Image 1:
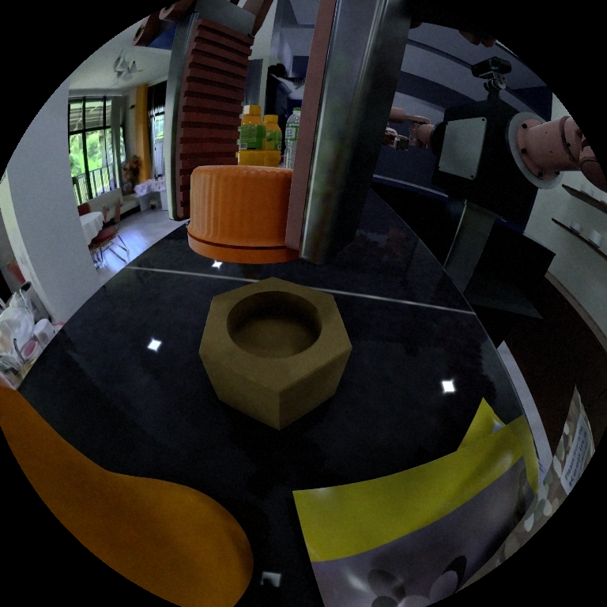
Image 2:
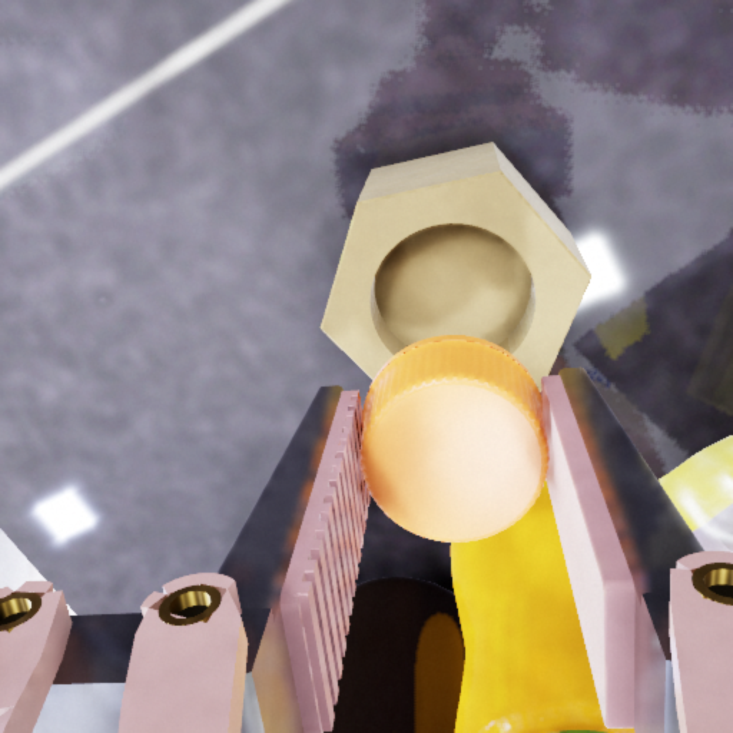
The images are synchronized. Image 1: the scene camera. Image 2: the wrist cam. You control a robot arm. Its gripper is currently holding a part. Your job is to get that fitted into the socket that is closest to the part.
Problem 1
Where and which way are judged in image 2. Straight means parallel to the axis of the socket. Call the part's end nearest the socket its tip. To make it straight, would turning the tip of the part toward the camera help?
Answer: Yes
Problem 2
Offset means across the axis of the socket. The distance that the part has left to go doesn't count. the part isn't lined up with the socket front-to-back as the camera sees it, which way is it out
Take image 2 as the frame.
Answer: back, away from the camera
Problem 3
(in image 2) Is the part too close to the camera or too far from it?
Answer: Too far
